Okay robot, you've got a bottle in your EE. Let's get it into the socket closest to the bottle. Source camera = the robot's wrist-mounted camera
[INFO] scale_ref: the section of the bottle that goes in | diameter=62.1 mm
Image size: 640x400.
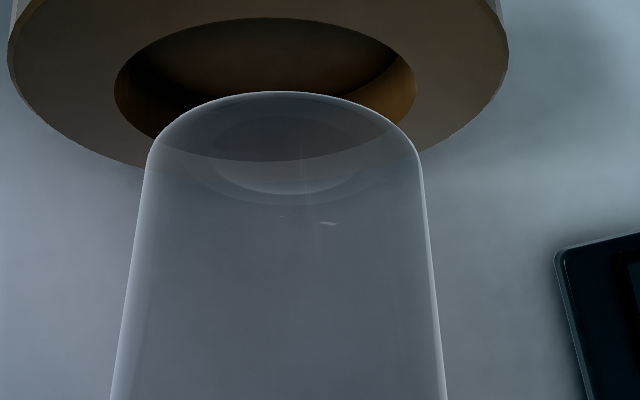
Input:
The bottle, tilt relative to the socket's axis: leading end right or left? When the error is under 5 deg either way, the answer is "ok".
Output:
ok

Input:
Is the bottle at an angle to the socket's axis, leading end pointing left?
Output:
no

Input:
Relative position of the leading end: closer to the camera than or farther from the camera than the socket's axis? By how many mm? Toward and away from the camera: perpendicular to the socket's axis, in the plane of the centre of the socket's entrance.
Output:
farther, 13.4 mm

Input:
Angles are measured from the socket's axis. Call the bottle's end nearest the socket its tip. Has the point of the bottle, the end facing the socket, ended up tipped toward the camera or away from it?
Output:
Away from it

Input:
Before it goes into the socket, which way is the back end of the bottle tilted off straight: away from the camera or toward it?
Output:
The back end is tilted 8.2° toward the camera.

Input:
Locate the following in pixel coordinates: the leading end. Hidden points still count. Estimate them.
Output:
[286, 160]

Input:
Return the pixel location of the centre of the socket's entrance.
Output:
[269, 107]

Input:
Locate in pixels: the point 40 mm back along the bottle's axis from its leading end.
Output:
[283, 331]

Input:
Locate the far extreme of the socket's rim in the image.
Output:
[273, 161]

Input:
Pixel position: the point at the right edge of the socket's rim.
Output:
[413, 103]

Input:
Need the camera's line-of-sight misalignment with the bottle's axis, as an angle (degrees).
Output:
60.2 deg

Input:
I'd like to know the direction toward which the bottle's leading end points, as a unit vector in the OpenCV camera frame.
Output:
[-0.01, -0.90, 0.44]

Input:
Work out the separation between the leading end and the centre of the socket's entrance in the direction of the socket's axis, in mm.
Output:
7.1 mm
